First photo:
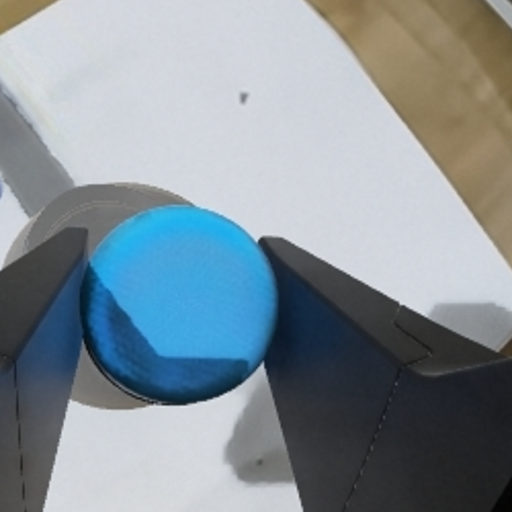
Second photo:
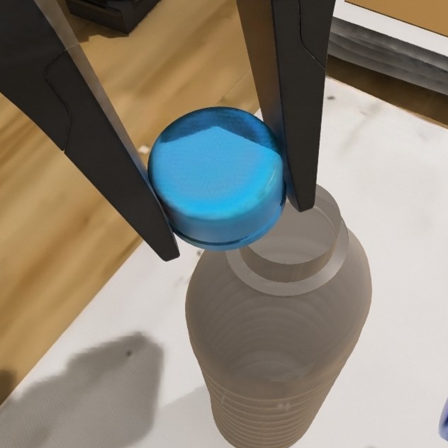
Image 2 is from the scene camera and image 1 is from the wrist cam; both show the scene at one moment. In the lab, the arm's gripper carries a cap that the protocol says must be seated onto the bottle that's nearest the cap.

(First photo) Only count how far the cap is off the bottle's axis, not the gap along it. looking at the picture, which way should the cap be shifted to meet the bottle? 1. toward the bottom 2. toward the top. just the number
2
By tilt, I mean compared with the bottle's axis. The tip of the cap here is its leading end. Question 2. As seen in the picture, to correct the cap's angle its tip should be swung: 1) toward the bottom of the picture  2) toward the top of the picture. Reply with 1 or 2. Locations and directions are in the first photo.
2
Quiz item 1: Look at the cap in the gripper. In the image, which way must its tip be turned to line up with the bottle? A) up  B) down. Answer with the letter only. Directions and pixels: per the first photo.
A
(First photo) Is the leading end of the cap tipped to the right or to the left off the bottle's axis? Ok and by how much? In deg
4 deg left
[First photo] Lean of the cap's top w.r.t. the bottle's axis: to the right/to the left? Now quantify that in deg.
4 deg right
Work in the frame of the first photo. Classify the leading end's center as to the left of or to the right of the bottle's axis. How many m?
0.0131 m right
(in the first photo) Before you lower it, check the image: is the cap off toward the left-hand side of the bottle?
No
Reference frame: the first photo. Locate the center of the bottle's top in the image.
[97, 251]
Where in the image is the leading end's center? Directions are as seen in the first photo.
[170, 315]
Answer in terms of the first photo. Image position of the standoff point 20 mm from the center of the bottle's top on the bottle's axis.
[88, 227]
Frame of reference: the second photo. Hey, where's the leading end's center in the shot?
[223, 193]
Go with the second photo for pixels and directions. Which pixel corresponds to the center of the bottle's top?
[290, 218]
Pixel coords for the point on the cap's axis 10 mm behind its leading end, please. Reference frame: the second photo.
[217, 172]
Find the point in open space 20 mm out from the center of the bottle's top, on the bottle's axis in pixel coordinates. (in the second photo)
[291, 171]
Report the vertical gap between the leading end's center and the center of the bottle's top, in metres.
0.0031
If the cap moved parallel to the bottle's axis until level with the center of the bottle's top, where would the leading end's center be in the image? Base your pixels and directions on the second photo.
[224, 200]
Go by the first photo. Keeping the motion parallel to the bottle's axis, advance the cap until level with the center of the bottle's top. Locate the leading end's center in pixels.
[170, 316]
